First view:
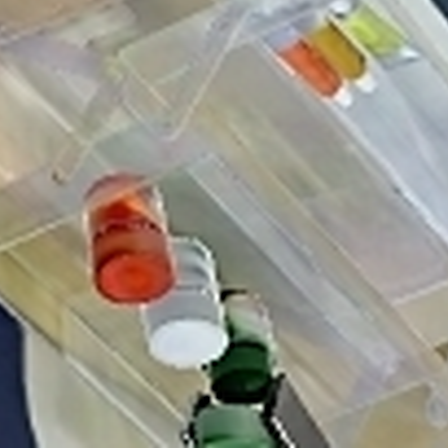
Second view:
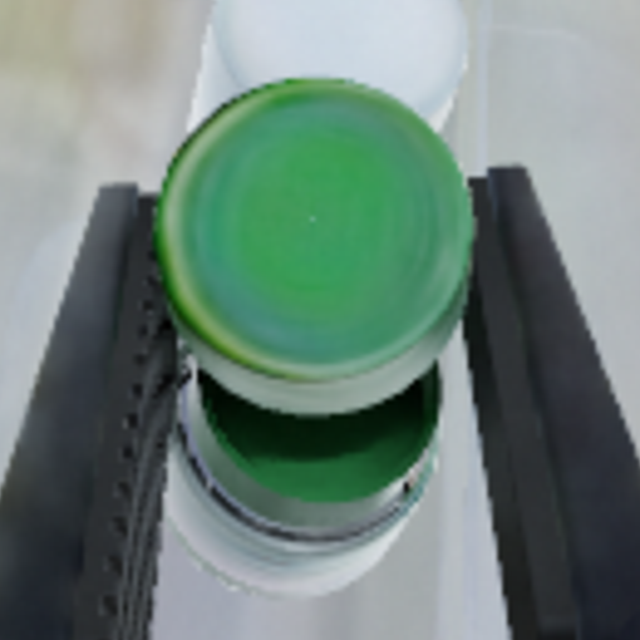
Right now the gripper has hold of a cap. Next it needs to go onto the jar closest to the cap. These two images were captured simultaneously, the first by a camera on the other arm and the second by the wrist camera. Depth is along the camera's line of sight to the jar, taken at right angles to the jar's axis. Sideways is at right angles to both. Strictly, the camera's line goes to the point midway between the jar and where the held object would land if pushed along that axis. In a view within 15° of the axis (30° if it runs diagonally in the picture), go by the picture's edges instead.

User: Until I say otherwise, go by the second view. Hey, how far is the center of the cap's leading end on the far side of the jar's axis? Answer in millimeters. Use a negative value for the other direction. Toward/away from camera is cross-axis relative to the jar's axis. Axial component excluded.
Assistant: +6.1

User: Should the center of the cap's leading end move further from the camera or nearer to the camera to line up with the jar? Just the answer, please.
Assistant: Nearer

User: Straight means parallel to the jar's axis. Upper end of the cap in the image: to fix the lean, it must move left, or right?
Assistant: right

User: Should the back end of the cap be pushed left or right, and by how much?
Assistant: Right, 9.0°

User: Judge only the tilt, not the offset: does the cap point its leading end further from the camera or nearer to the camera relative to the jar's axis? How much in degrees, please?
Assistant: 8.9° further

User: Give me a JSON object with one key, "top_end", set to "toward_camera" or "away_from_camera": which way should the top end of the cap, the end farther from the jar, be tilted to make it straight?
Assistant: {"top_end": "away_from_camera"}

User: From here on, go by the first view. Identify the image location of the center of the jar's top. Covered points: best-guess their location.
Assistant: (244,387)

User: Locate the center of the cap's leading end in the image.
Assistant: (236,419)

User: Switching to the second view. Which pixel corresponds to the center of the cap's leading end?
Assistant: (316,258)

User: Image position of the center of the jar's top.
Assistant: (320,376)

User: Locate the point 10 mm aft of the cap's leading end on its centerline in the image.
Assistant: (312,225)

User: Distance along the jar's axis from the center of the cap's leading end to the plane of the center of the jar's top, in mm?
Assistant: 13.7 mm

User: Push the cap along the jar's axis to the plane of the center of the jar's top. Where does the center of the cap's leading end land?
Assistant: (296,309)

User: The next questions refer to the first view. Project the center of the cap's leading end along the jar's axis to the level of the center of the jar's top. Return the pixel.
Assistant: (228,382)
